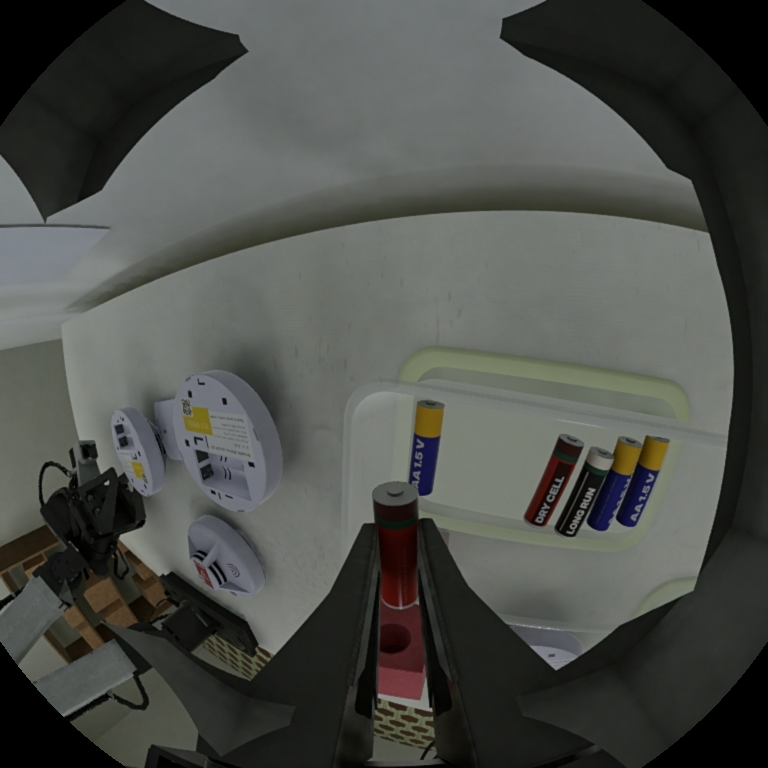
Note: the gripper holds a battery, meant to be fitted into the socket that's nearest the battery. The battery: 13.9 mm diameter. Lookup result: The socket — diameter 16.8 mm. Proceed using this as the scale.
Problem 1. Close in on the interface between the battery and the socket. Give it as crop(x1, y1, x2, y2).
crop(300, 490, 490, 680)
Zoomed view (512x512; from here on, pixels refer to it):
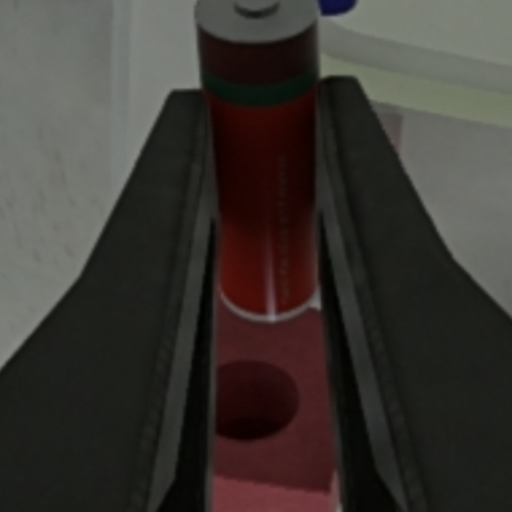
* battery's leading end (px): [269, 285]
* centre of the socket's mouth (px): [246, 399]
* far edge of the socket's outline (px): [245, 359]
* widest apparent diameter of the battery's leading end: 99 px
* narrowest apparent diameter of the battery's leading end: 71 px
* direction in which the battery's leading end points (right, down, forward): [0.05, 0.97, 0.22]
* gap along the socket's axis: 27 mm
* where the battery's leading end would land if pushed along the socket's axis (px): [272, 384]
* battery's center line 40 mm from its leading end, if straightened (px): [261, 65]
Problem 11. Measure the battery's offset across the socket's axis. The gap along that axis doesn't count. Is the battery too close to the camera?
No.
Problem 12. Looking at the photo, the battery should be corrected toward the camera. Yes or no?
Yes
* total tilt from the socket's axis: 1 degree
